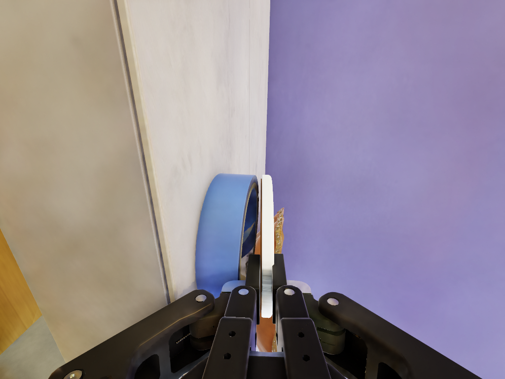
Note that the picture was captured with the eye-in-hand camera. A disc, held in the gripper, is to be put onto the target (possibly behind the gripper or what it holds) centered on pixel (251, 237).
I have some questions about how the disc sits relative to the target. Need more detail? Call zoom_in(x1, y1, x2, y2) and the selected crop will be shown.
zoom_in(140, 90, 420, 370)
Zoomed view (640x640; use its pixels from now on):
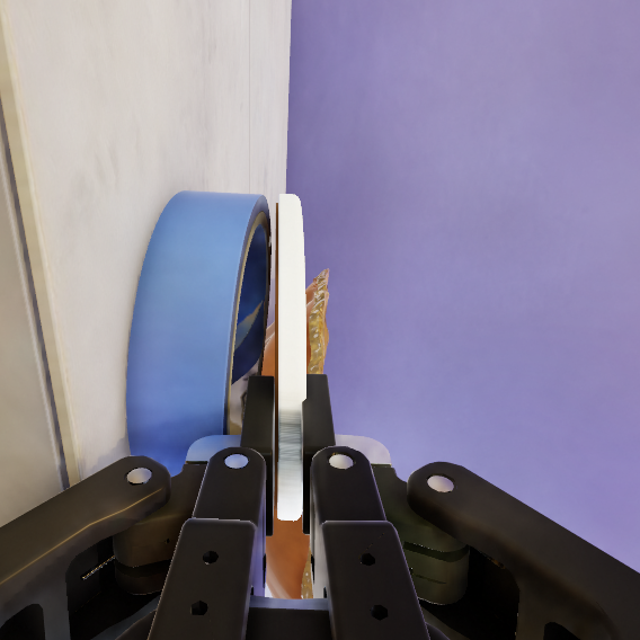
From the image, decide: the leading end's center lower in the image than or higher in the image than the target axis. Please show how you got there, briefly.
Leading end at [275, 347], target at [253, 336]
Gap along the axis ≈ 6.6 mm
Pushed straight on, it lands at [256, 345]
Its miss has a component of 8.7 px toward the bottom of the picture
Scale that way ≈ 3.07 px/mm
Offset = 8.7 / 3.07 = 2.8 mm
Final answer: Lower
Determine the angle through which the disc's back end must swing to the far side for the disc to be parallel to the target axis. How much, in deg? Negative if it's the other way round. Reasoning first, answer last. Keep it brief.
If it were straight, the disc would be seen about 85° from end-on
It's seen about 90° from end-on
Its back end leans 90 - 85 = 5° to the far side, so its leading end points to the near side
Final answer: -5
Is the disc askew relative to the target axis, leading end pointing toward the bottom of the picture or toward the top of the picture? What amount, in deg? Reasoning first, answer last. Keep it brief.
Leading end at [275, 347]
10 mm back along its center line: [304, 348]
If it were straight, that would be at [304, 350]
The difference has a component of 2.5 px toward the top of the picture
At about 3.03 px/mm, that's 2.5 / 3.03 = 0.8 mm
Its back end leans asin(0.8 / 10) = 5° that way, so its leading end points toward the bottom of the picture
Final answer: 5 degrees down
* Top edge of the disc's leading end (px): [275, 198]
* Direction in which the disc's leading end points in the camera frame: [-1.00, 0.00, 0.03]
